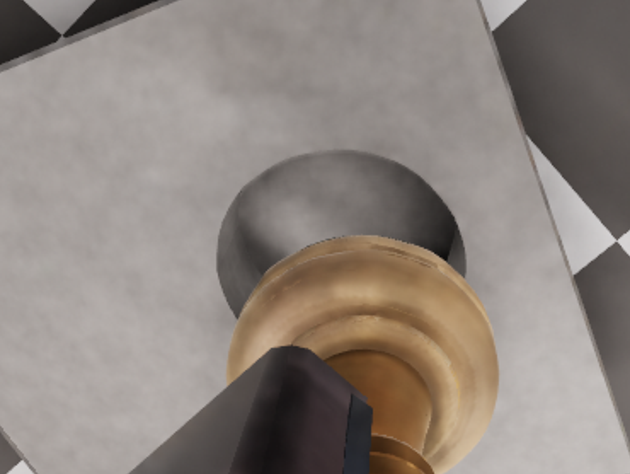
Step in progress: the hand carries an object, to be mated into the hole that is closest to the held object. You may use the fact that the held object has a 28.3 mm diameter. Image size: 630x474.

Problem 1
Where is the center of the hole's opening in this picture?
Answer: (344, 268)

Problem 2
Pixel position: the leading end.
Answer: (366, 347)

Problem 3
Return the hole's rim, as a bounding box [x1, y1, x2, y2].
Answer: [216, 149, 465, 373]

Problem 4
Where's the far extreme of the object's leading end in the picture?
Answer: (357, 452)

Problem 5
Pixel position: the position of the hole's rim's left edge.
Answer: (215, 257)

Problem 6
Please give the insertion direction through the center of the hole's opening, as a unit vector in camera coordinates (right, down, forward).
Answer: [-0.10, -0.43, 0.90]

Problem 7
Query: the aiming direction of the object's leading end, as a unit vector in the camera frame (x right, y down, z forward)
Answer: [-0.09, -0.41, 0.91]

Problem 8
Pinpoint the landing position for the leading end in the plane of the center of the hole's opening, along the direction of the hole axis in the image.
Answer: (369, 292)

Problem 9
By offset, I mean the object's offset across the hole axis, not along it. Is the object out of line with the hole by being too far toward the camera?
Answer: No

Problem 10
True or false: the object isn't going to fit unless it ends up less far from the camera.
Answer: True

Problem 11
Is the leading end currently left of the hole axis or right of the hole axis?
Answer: right

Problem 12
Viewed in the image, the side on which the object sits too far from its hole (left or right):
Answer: Right
